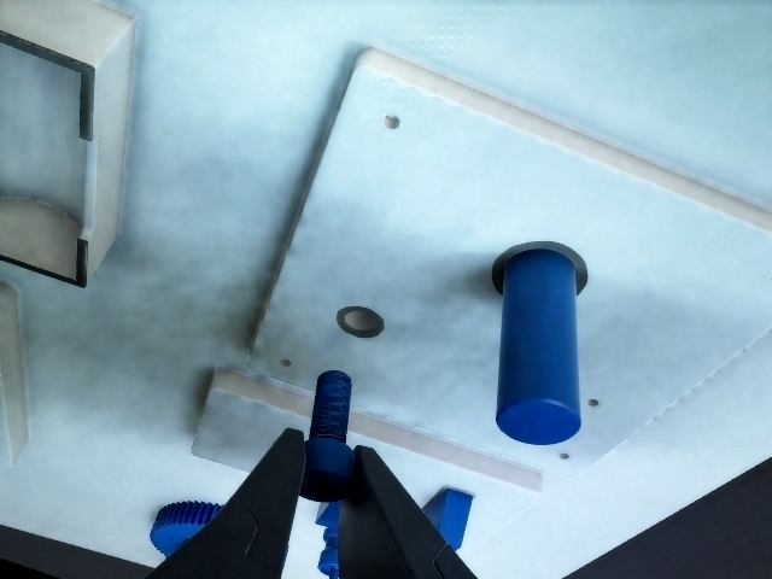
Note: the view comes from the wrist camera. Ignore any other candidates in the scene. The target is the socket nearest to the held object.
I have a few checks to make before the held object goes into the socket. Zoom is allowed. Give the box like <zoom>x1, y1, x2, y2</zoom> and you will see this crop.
<zoom>190, 250, 480, 540</zoom>
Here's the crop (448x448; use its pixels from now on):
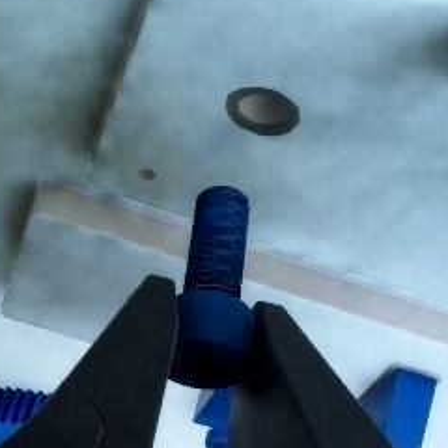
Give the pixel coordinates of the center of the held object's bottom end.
(223, 203)
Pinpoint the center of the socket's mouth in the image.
(262, 111)
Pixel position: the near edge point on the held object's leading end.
(227, 185)
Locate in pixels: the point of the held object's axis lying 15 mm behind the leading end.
(213, 284)
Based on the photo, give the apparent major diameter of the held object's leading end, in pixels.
54
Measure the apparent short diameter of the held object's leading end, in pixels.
34
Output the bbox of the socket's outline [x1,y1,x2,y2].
[237, 94, 288, 128]
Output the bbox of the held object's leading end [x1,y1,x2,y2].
[196, 185, 250, 219]
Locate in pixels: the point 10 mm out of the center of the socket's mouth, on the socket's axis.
(251, 157)
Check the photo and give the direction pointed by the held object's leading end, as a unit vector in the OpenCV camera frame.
[0.05, -0.68, 0.73]
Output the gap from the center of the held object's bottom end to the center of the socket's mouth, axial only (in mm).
23
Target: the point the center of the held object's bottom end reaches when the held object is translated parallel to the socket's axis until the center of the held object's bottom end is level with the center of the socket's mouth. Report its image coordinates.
(250, 93)
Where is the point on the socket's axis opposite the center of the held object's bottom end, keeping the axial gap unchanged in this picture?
(236, 221)
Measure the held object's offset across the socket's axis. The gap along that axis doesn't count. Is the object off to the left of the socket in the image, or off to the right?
It's off to the left.
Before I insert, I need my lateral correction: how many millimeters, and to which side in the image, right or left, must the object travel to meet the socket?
3 mm, right
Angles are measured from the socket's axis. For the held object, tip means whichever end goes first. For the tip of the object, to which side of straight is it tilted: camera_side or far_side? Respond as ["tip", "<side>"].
["tip", "far_side"]
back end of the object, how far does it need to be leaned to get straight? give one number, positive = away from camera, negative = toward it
+5°
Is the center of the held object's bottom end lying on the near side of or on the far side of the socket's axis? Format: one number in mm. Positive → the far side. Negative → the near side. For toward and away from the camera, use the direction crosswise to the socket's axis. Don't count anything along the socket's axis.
-4
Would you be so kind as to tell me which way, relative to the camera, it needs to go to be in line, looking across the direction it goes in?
Away from the camera
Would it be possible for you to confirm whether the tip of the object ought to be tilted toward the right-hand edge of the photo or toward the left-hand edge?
It ought to be tilted toward the right-hand edge.
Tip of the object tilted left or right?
Left
